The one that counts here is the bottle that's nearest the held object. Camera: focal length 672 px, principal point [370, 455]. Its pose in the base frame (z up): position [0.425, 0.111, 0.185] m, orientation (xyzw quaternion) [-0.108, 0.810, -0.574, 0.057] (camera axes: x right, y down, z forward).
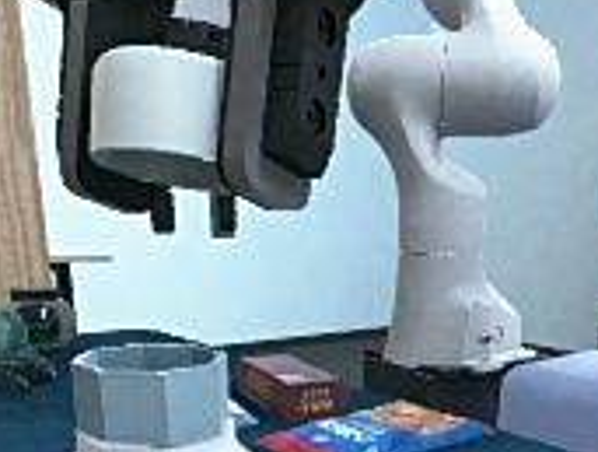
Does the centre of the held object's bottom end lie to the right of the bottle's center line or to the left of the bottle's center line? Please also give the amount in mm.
9 mm right
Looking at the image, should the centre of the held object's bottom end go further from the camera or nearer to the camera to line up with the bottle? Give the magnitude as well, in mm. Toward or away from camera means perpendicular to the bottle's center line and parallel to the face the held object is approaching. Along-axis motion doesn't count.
Hard to tell from this view: somewhere between 17 mm nearer and 2 mm nearer. I'd look again from closer, or from another side.
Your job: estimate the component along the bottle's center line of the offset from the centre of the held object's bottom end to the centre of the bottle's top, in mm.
35
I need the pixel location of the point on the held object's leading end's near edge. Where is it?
[186, 153]
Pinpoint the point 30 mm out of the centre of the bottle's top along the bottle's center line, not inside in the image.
[139, 198]
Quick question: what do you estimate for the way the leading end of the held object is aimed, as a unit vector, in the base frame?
[0.03, 0.18, -0.98]
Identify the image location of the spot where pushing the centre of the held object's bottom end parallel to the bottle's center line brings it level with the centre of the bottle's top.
[193, 343]
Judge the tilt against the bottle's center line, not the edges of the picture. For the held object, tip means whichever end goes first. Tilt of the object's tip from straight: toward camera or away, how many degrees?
Toward, 8°
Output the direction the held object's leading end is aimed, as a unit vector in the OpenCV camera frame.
[-0.10, 0.98, 0.17]
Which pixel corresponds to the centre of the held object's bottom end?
[183, 173]
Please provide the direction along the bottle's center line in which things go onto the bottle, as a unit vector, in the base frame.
[0.00, 0.00, -1.00]
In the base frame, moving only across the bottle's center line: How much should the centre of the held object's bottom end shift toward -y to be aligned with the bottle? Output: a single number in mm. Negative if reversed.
-17
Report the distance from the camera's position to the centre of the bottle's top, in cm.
14.5 cm
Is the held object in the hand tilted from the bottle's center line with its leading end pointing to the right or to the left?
left
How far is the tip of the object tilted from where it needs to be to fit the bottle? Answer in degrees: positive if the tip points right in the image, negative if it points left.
-7°
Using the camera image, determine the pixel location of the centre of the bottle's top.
[151, 357]
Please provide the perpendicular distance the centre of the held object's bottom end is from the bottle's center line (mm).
17
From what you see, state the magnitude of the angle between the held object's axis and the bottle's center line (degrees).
11
